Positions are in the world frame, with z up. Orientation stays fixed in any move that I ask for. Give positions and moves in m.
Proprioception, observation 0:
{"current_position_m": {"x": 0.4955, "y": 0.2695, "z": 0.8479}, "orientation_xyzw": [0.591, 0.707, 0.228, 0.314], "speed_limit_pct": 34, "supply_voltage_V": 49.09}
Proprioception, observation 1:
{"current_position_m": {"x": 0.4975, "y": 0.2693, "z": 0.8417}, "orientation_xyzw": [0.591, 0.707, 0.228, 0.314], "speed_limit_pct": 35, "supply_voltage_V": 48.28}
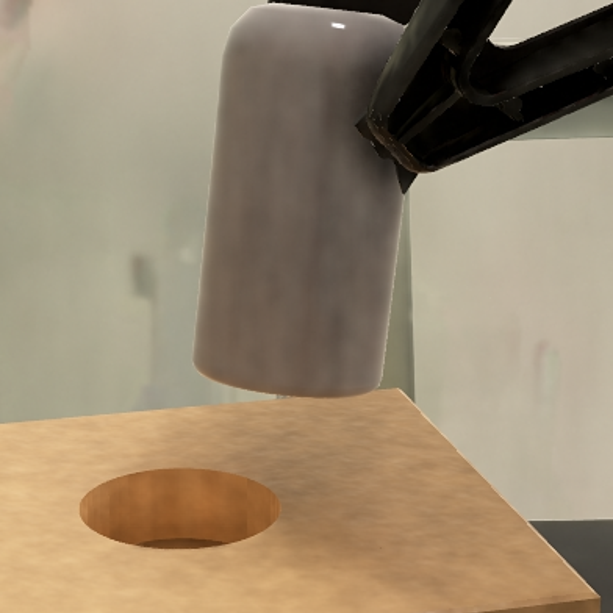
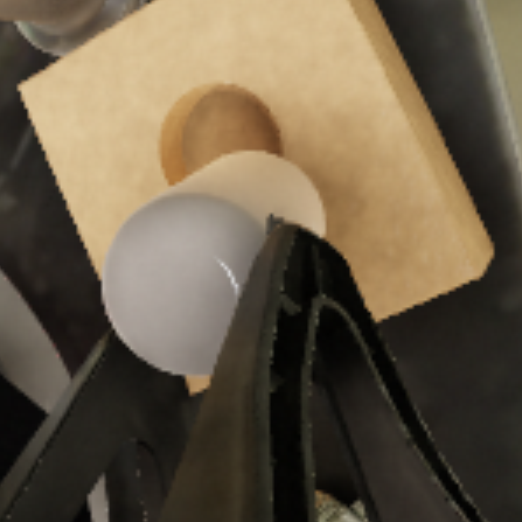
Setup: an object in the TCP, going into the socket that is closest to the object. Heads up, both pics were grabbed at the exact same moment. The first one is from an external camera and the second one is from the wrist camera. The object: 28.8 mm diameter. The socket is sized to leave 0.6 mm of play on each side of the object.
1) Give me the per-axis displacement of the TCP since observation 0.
{"x": 0.0020, "y": -0.0002, "z": -0.0062}

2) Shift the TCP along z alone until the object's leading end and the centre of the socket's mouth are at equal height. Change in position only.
{"x": 0.0000, "y": 0.0000, "z": -0.0159}

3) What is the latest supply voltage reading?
48.28 V
